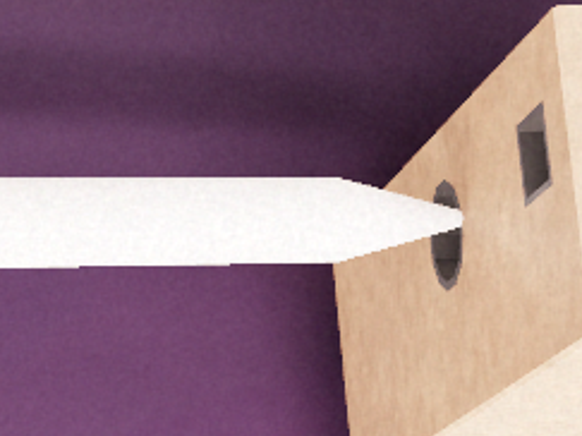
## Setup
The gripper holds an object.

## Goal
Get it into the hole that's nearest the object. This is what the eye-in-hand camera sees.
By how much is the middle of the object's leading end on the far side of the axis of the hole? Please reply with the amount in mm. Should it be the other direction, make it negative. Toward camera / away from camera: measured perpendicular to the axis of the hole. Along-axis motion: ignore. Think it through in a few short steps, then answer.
Leading end at (461, 218), hole at (446, 235)
Gap along the axis ≈ 0.3 mm
Pushed straight in, it lands at (464, 218)
Its miss has a component of 18.5 px toward the camera
Scale that way ≈ 2.86 px/mm
Offset = 18.5 / 2.86 = 6.5 mm
Answer: -6.5
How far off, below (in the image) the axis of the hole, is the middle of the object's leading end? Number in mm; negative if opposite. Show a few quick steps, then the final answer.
Leading end at (461, 218), hole at (446, 235)
Gap along the axis ≈ 0.3 mm
Pushed straight in, it lands at (464, 218)
Its miss has a component of 16.5 px up in the image
Scale that way ≈ 9.39 px/mm
Offset = 16.5 / 9.39 = 1.8 mm
Answer: -1.8
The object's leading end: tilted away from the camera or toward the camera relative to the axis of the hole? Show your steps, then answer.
If it were straight, the object would be seen about 72° from end-on
It's seen about 58° from end-on
Its back end leans 72 - 58 = 14° toward the camera, so its leading end points away from the camera
Answer: away
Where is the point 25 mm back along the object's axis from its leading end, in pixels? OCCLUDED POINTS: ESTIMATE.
(250, 220)
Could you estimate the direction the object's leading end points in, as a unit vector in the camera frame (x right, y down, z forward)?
[0.89, -0.02, 0.46]
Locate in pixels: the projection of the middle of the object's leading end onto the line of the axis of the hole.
(443, 235)
